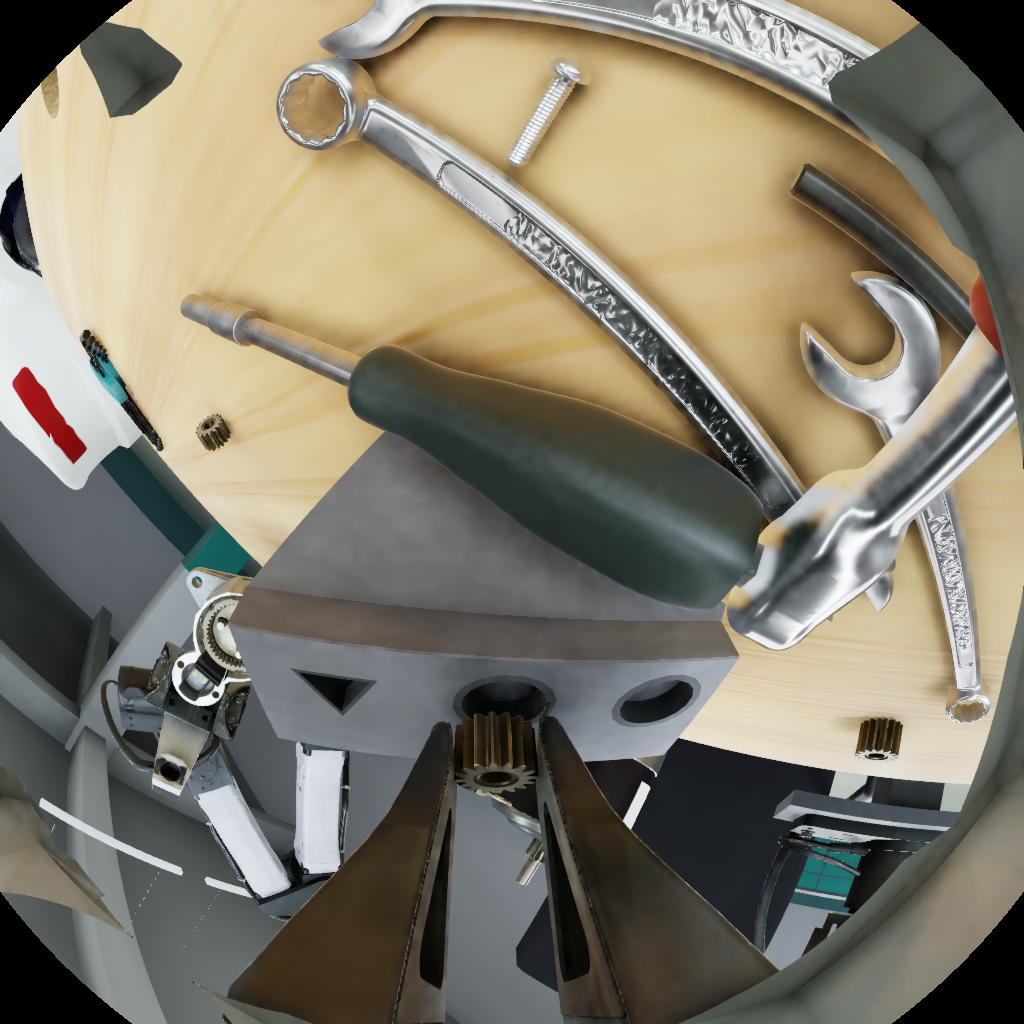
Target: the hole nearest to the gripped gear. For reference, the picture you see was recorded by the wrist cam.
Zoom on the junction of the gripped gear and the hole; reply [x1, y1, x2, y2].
[390, 610, 610, 830]
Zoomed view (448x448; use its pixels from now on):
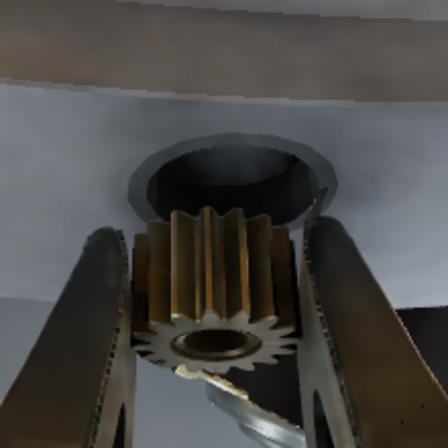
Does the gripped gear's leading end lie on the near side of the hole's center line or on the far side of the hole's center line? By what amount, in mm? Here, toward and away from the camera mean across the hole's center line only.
Far side, 2 mm
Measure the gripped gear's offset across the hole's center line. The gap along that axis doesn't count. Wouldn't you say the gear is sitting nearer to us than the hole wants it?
No
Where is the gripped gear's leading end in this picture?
(212, 245)
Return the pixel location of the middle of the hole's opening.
(232, 193)
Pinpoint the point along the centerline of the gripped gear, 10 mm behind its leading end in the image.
(215, 321)
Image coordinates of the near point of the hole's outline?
(231, 144)
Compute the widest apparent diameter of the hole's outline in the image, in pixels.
173 px
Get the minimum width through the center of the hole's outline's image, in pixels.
91 px
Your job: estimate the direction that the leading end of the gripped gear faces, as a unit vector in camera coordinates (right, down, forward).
[-0.05, -0.54, 0.84]
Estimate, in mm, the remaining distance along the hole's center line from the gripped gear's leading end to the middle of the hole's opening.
6 mm
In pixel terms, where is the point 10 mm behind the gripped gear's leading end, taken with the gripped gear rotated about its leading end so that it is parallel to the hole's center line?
(216, 321)
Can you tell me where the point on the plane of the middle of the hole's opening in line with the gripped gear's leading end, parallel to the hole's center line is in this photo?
(211, 203)
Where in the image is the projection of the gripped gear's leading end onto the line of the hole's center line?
(235, 236)
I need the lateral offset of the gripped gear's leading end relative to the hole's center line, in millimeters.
3 mm
